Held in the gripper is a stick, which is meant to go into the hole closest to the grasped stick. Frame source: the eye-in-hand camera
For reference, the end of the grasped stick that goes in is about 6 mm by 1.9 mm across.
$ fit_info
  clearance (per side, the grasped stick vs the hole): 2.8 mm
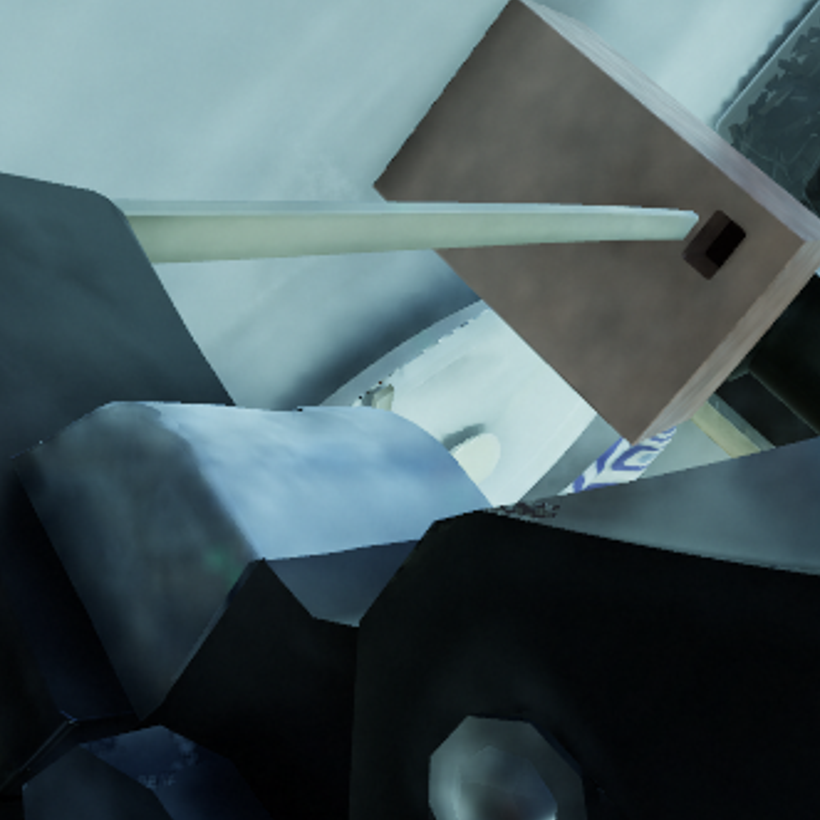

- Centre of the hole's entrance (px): (713, 244)
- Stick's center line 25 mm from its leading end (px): (641, 229)
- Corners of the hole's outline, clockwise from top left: (718, 207), (748, 233), (708, 281), (679, 255)
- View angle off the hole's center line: 17°
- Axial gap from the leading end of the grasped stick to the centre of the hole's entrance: 4.1 mm
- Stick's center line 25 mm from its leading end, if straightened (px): (639, 225)
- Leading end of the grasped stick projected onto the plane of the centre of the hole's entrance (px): (694, 225)
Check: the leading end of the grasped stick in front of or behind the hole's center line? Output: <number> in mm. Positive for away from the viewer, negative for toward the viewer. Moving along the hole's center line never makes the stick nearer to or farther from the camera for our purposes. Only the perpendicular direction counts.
3.6
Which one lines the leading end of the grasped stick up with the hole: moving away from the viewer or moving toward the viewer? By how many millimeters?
Toward, 3.6 mm
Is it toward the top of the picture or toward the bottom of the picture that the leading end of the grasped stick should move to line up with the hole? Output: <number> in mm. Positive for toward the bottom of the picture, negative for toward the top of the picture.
3.8
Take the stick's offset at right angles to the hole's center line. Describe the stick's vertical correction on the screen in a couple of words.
Move it down
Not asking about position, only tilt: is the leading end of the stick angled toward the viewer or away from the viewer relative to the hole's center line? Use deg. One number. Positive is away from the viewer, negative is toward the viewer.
0
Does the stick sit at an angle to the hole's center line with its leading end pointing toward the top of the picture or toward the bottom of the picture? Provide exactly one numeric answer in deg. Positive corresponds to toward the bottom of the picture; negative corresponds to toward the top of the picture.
-2
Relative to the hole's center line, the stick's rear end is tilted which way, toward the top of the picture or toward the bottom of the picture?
Down
